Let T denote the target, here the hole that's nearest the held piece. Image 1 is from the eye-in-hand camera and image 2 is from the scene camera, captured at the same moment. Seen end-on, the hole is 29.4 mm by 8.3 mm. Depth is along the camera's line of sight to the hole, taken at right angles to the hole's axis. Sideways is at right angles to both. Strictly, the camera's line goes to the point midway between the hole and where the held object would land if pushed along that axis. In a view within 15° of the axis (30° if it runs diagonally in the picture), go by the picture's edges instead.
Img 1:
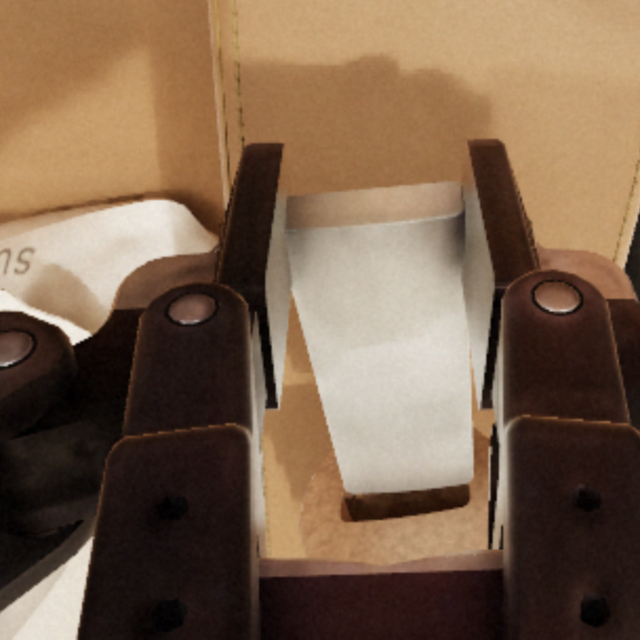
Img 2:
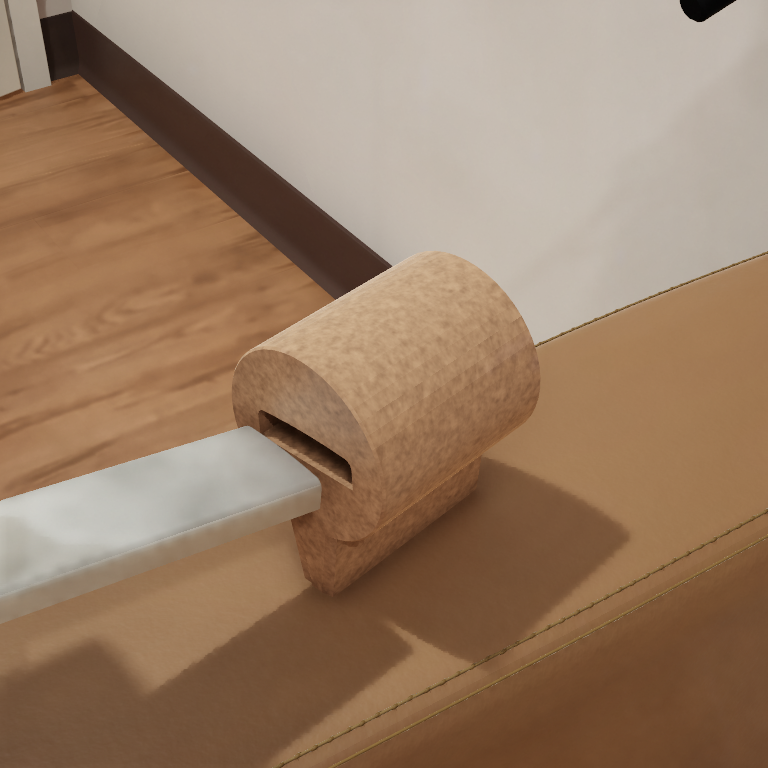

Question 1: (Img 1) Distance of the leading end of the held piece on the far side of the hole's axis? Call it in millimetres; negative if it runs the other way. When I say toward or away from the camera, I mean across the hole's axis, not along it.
+2
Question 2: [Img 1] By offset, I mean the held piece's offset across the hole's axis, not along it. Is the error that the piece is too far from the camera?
Yes
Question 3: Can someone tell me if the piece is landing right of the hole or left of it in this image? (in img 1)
It's landing right of it.
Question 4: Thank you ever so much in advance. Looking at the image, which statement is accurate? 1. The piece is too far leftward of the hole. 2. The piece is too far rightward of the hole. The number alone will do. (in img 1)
2
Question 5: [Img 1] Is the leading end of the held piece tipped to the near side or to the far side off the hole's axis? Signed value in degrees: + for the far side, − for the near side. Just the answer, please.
+13
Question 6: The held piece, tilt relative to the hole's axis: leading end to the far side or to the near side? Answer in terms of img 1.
Far side
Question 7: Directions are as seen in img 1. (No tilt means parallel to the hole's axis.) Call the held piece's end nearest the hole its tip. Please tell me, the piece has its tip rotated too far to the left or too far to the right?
Too far to the left.
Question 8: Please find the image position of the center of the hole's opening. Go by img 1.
[404, 500]
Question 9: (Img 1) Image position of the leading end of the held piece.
[408, 475]
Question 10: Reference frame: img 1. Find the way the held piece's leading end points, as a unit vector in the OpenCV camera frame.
[0.07, 0.72, 0.69]
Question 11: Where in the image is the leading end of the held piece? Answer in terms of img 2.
[283, 463]
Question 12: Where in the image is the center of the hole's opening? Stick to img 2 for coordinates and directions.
[304, 447]
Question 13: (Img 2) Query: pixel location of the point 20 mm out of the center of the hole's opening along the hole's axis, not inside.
[235, 492]
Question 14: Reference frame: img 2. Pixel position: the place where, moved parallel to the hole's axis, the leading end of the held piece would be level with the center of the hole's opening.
[298, 452]
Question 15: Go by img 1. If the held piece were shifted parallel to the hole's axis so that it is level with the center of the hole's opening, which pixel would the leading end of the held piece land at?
[412, 488]
